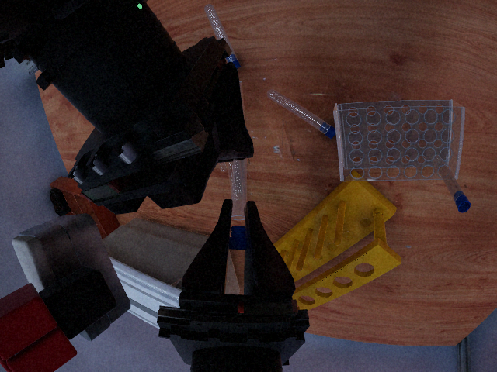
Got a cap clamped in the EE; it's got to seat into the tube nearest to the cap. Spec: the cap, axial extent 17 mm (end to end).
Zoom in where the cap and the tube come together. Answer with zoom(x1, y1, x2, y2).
zoom(200, 170, 300, 270)
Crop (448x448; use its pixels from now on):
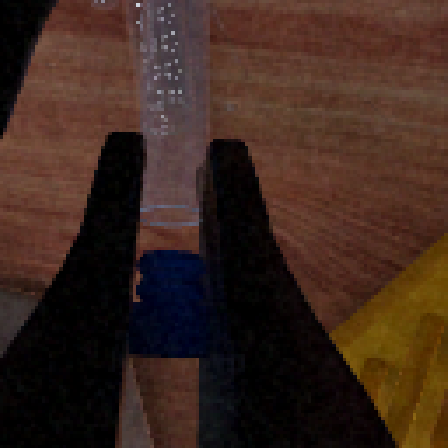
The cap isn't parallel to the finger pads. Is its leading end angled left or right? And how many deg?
0°
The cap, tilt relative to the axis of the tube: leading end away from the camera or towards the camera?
Towards
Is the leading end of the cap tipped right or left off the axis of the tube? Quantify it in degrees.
1° right
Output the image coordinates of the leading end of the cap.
(171, 253)
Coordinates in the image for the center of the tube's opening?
(171, 217)
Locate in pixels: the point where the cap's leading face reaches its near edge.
(171, 249)
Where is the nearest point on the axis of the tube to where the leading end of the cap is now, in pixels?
(170, 256)
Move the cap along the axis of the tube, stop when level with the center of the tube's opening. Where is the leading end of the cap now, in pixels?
(172, 214)
